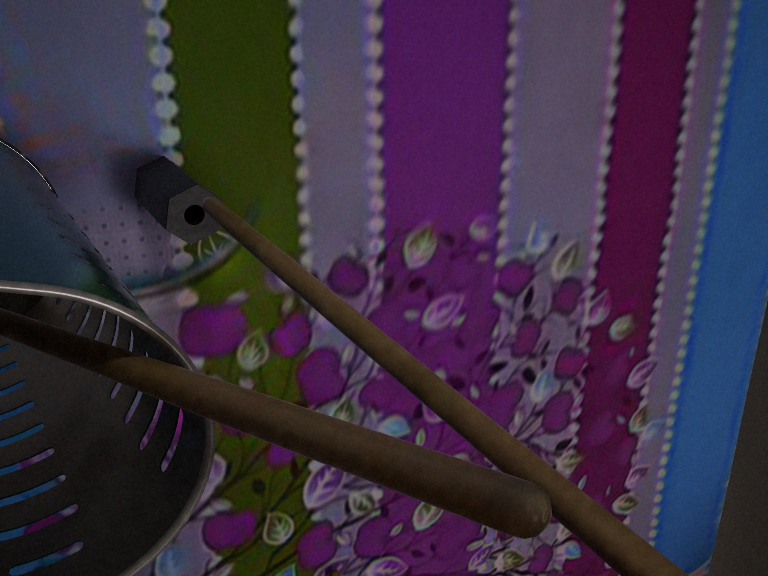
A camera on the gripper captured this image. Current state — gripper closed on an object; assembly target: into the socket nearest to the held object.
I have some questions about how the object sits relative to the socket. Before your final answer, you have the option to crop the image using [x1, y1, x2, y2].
[160, 110, 270, 220]
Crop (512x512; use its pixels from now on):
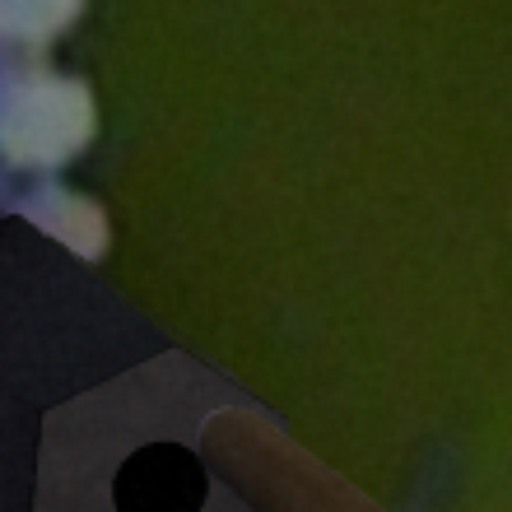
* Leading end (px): [218, 431]
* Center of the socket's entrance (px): [160, 488]
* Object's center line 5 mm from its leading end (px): [253, 459]
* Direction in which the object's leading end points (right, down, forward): [-0.58, -0.43, 0.70]
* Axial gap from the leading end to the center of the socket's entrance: 15 mm
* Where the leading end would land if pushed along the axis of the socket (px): [145, 368]
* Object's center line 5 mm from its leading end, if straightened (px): [244, 453]
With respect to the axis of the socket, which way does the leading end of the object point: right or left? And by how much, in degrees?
Left, 6°
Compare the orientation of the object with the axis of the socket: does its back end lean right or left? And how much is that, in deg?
Right, 6°
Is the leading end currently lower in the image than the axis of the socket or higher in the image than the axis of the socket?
Higher
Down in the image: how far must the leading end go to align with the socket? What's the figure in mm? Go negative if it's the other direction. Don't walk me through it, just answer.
+9
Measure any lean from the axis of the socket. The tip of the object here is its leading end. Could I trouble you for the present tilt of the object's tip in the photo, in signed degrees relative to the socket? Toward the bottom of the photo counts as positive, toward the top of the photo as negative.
-6°
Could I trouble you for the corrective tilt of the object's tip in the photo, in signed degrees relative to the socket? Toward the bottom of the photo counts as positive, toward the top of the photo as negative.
+6°
